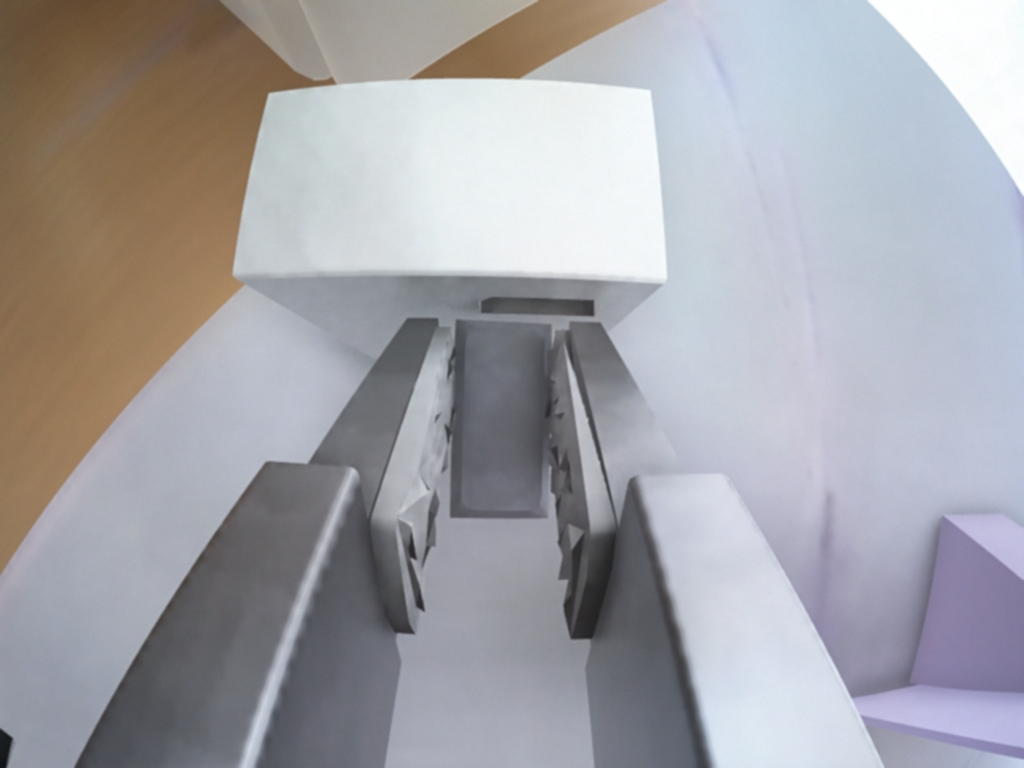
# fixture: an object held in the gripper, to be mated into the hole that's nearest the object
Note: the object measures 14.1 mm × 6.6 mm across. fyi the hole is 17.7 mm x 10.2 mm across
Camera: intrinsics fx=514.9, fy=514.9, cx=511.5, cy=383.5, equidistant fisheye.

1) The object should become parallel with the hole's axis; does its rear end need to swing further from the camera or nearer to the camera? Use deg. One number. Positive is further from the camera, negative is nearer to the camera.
1
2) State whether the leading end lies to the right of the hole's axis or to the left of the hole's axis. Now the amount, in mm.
left, 5 mm
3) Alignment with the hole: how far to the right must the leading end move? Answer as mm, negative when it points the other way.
5
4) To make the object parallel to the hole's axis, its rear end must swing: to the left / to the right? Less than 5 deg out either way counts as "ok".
ok
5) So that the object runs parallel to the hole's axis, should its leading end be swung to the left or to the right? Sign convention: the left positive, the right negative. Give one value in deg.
0
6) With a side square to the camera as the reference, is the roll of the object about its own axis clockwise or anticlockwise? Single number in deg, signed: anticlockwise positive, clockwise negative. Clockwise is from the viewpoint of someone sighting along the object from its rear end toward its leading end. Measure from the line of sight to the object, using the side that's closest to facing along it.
-7
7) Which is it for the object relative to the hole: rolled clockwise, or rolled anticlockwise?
clockwise
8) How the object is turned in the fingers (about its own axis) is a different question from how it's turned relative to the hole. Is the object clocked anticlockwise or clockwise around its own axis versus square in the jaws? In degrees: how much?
clockwise, 7 deg
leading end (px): [503, 323]
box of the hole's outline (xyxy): [479, 297, 603, 316]
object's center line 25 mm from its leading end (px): [499, 494]
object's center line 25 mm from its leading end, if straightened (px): [500, 493]
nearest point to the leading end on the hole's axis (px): [540, 321]
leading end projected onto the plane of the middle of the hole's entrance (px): [503, 309]
